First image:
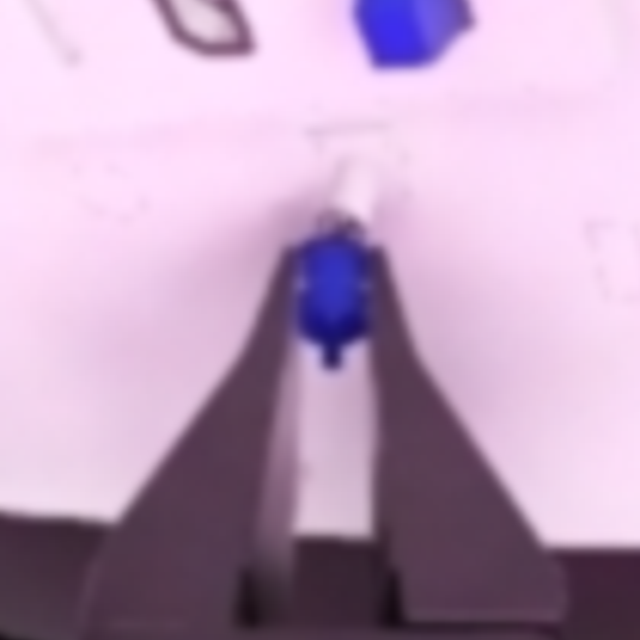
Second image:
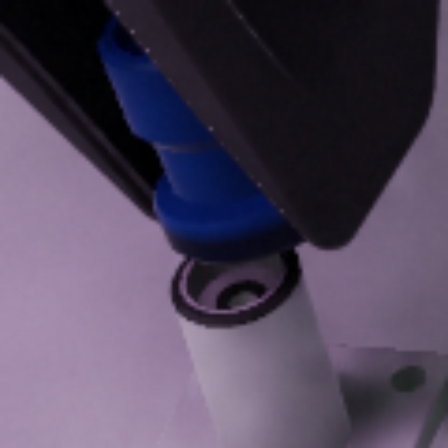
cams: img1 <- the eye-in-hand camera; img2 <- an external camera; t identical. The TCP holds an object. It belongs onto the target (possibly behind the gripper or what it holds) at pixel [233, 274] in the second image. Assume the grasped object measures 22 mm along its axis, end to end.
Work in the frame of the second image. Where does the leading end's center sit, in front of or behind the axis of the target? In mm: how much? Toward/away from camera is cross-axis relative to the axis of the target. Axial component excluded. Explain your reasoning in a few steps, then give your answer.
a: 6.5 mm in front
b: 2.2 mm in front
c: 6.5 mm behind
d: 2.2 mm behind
The second image: leading end at (270, 205), target at (233, 274)
The first image: leading end at (334, 256), target at (340, 230)
Let g be the gap along the axis, d the offset away from the second image's camera, and s the offset to the right in the second image
s ≈ 3.5 mm
In the second image it looks 3.3 mm out along the axis: 0.75 g + 0.66 d = 3.3
In the first image it looks 0.4 mm across the axis (right is positive): 0.9 d - 0.45 s = 0.4
Solving: g = 2.5 mm, d = 2.2 mm
So: d
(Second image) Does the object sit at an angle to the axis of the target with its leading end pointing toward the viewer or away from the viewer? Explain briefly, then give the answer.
If it were straight, the object would be seen about 49° from end-on
It's seen about 62° from end-on
Its tail end leans 62 - 49 = 13° away from the viewer, so its leading end points toward the viewer
So: Toward
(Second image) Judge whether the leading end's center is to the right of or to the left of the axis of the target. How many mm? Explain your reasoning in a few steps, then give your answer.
Leading end at (270, 205), target at (233, 274)
Gap along the axis ≈ 2.5 mm
Pushed straight on, it lands at (280, 234)
Its miss has a component of 56.3 px to the right
Scale that way ≈ 16.01 px/mm
Offset = 56.3 / 16.01 = 3.5 mm
So: Right, 3.5 mm
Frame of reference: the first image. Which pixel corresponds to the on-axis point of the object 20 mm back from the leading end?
(331, 357)
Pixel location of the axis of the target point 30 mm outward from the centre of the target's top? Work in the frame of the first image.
(295, 372)
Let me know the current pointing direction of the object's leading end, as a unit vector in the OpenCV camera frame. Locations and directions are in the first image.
[-0.01, -0.84, 0.54]
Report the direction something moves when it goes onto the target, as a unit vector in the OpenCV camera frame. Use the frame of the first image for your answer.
[0.20, -0.76, 0.61]
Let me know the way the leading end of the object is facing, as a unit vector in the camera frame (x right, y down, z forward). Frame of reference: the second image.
[0.37, 0.76, 0.53]
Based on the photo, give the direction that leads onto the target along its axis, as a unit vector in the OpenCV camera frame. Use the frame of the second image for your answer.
[0.28, 0.64, 0.71]
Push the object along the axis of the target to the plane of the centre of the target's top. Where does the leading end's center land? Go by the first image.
(338, 245)
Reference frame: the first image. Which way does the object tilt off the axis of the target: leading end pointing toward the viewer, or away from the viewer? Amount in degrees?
Toward, 3 deg
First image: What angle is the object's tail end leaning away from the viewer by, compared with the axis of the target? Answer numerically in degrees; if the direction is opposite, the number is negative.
3
